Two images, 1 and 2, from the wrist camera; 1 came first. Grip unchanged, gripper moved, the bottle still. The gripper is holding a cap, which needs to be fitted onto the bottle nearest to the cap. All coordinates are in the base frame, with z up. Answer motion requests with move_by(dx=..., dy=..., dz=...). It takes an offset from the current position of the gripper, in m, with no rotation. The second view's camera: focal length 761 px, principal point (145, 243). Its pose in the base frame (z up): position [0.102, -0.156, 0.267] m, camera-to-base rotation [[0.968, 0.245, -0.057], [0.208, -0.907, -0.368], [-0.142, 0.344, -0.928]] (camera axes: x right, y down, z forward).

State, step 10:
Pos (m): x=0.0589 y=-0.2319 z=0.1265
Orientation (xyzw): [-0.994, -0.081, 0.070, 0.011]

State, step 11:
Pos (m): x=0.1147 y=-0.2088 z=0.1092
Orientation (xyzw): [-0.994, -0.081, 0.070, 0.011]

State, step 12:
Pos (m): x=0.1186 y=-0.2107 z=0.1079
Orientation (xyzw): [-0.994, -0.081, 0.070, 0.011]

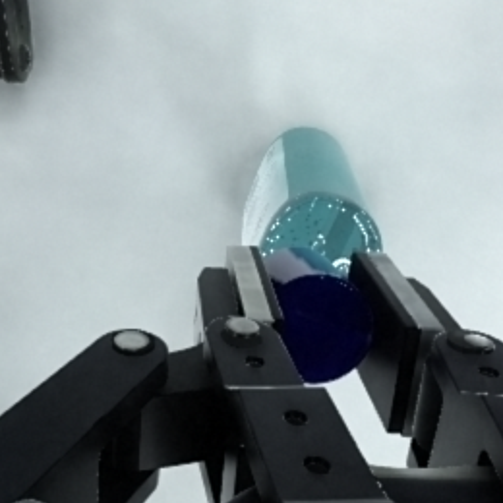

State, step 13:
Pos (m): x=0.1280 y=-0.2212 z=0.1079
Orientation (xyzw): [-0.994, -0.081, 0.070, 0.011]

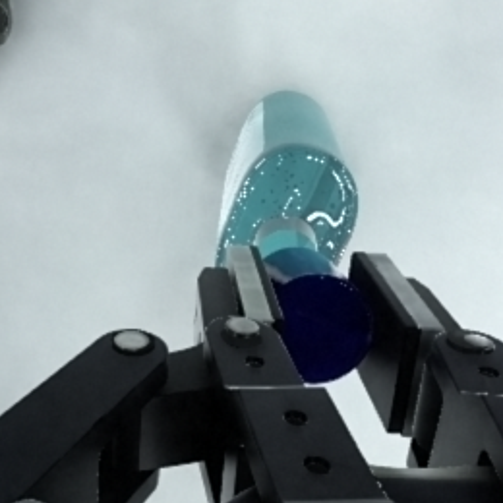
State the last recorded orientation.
[-0.994, -0.081, 0.070, 0.011]
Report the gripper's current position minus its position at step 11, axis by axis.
x=0.0133 y=-0.0124 z=-0.0013
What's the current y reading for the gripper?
-0.2212 m
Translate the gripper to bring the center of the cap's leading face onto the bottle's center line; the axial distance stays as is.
move_by(dx=-0.0033, dy=0.0055, dz=0.0000)
